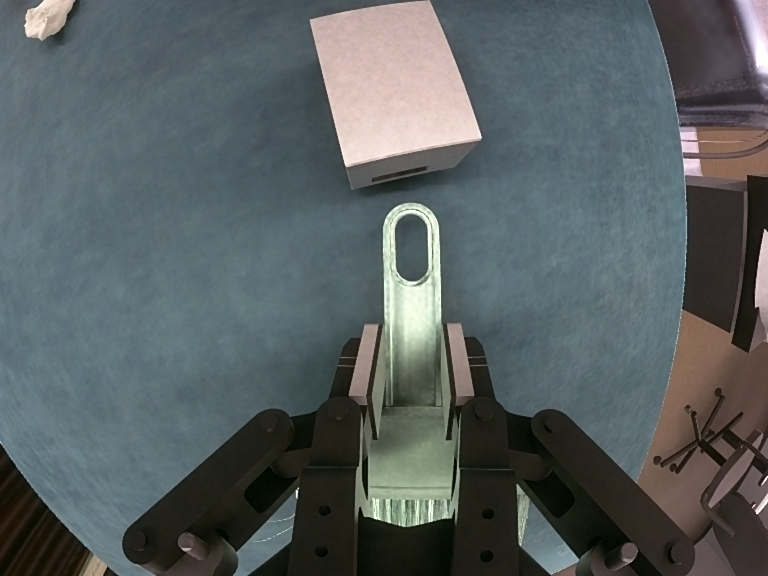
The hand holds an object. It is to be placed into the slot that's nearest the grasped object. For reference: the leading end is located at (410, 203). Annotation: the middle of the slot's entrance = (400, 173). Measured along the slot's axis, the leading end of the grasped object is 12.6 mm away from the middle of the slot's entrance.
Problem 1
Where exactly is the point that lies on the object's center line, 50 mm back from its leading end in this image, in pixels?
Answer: (413, 336)
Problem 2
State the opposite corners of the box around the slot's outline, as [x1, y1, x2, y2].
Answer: [371, 165, 429, 182]
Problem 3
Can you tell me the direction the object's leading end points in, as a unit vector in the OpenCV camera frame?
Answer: [-0.03, -0.99, -0.12]
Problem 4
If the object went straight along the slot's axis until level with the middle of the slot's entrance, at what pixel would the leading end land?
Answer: (401, 171)
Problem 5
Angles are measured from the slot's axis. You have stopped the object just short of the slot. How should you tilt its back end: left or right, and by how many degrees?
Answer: Right, 12.5°
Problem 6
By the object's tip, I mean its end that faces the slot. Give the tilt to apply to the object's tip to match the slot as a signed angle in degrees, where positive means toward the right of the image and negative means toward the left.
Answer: -12.5°
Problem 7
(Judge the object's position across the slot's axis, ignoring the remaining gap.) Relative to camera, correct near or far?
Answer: Far
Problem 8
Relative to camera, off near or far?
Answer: Near
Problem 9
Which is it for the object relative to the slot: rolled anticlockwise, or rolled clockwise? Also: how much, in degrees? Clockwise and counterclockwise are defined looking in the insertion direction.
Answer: Anticlockwise, 8.0°
